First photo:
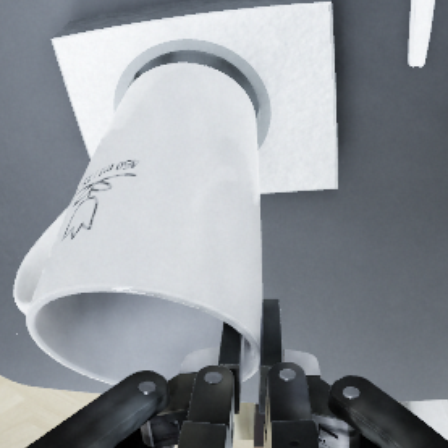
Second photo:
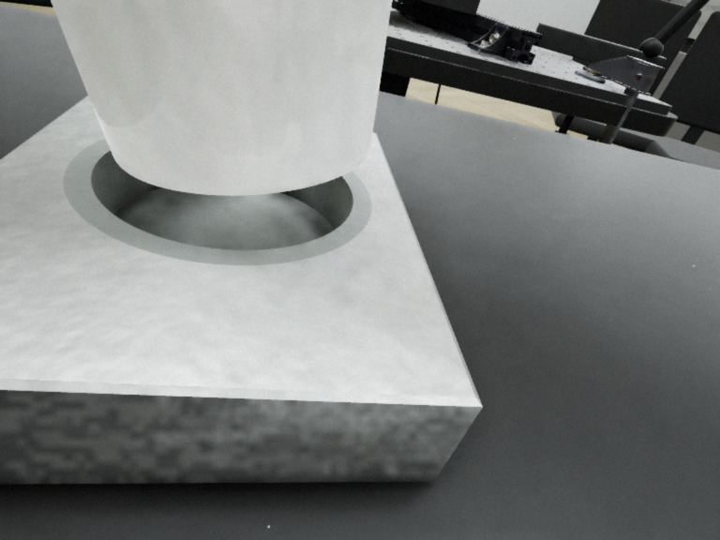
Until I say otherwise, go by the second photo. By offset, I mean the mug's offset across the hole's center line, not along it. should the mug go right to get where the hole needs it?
no

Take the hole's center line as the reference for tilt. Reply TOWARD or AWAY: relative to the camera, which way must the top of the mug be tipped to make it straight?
TOWARD

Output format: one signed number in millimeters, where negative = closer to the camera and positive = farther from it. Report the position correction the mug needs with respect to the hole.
1.3

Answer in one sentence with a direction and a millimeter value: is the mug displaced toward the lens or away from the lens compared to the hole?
It is displaced 1.3 mm toward the lens.

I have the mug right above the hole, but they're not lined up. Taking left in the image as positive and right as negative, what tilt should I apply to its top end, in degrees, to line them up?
-9°

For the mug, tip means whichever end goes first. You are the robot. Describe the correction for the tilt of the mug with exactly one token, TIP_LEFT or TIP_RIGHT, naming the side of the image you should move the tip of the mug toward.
TIP_LEFT
